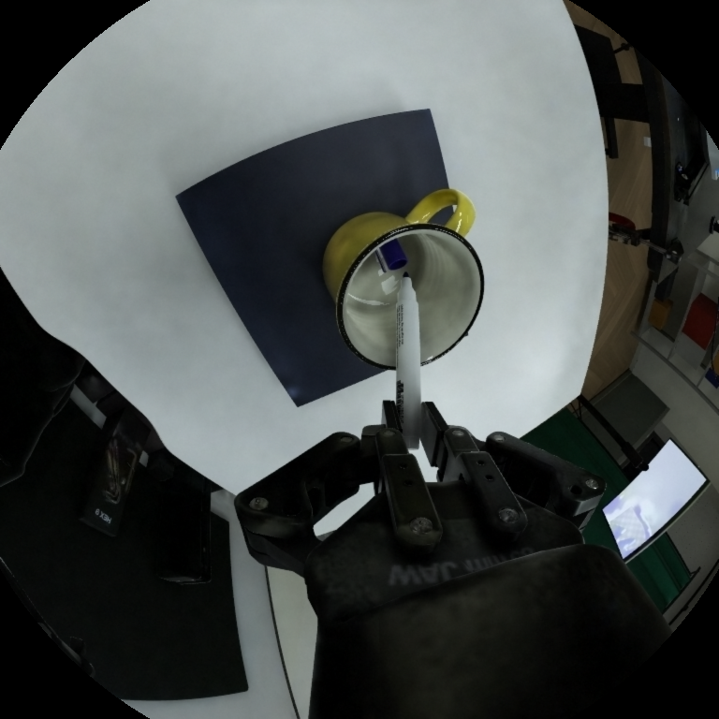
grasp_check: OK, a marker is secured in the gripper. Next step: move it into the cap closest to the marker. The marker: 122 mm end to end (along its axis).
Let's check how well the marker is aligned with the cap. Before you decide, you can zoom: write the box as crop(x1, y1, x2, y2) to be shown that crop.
crop(340, 230, 440, 330)
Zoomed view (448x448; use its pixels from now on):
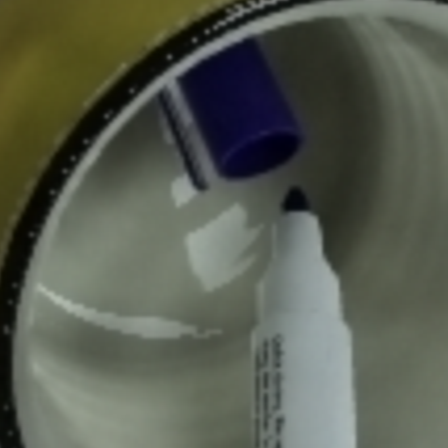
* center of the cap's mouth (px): (261, 155)
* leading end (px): (294, 188)
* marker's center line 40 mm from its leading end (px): (302, 404)
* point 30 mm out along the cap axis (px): (335, 321)
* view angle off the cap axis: 66 deg
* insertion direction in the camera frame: [-0.34, -0.93, 0.16]
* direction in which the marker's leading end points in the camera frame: [0.05, -0.93, 0.37]
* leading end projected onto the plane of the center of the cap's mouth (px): (281, 159)
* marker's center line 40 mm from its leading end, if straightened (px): (393, 413)
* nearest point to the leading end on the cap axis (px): (275, 185)
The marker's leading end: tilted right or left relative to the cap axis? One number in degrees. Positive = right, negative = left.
+17
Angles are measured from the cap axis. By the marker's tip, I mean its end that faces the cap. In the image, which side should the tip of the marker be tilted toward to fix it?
Left
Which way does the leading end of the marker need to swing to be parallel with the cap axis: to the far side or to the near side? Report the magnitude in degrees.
near side, 19 deg
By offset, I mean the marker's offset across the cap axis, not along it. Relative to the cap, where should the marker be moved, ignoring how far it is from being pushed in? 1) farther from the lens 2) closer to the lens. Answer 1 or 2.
2
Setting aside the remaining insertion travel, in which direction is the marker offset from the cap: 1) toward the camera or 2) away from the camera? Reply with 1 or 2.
2
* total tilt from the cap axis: 26 deg
